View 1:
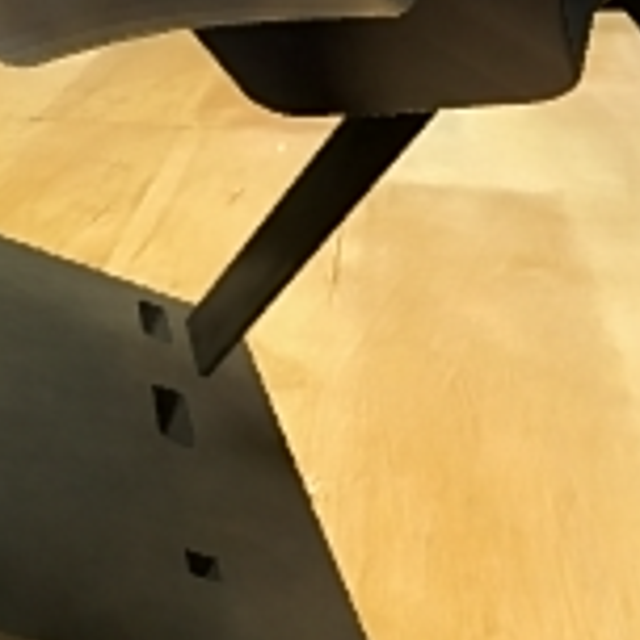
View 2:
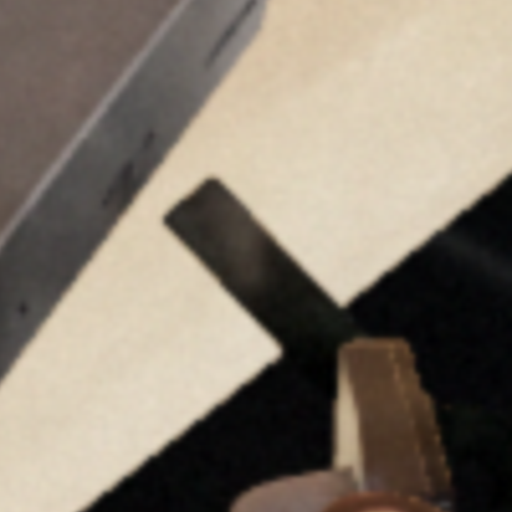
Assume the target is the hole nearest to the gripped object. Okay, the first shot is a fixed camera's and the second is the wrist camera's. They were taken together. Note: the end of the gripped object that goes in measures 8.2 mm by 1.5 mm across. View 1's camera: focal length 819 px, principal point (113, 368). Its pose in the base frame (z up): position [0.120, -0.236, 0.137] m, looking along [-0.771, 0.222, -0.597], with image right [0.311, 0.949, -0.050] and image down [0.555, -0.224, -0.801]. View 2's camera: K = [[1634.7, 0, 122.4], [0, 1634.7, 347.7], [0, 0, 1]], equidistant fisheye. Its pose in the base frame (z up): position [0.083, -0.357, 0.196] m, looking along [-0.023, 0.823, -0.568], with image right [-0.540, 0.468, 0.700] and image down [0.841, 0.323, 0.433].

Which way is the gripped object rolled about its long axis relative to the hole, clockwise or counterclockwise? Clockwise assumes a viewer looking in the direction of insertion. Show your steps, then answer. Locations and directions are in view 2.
Across its leading end, its midline runs from (159, 218) to (211, 171)
Matched to the hole, that would run from (160, 216) to (210, 173)
So it's rolled about 12° counterclockwise
Answer: Counterclockwise
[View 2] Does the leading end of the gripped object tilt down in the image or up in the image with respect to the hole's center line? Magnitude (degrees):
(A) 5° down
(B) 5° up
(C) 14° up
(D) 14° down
C
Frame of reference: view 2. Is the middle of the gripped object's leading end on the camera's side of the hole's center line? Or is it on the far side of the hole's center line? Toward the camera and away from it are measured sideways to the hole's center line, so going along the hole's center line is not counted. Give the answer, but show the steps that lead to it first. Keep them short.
View 2: leading end at (185, 195), hole at (129, 166)
View 1: leading end at (192, 351), hole at (173, 414)
Let g be the gap along the axis, d the offset away from view 2's camera, and s the offset downward in view 2
s ≈ -0.5 mm
In view 2 it looks 6.9 mm out along the axis: 0.98 g + 0.2 d = 6.9
In view 1 it looks -1.1 mm across the axis (right is positive): 0.72 d + 0.69 s = -1.1
Solving: g = 7.3 mm, d = -1.0 mm
Answer: Camera's side
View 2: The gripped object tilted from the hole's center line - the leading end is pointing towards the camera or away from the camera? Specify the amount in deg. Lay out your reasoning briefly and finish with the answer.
If it were straight, the gripped object would be seen about 81° from end-on
It's seen about 81° from end-on
Its tail end leans 81 - 81 = 0°
Answer: 0°
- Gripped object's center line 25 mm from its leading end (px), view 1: (362, 138)
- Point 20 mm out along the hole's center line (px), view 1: (264, 238)
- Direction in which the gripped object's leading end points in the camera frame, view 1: [-0.47, 0.65, 0.59]
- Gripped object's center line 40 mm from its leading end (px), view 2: (437, 458)
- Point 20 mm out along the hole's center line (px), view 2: (281, 259)
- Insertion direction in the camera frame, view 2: [-0.83, -0.53, 0.15]
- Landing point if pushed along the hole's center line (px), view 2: (130, 161)
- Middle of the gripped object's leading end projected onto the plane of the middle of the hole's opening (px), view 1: (162, 411)
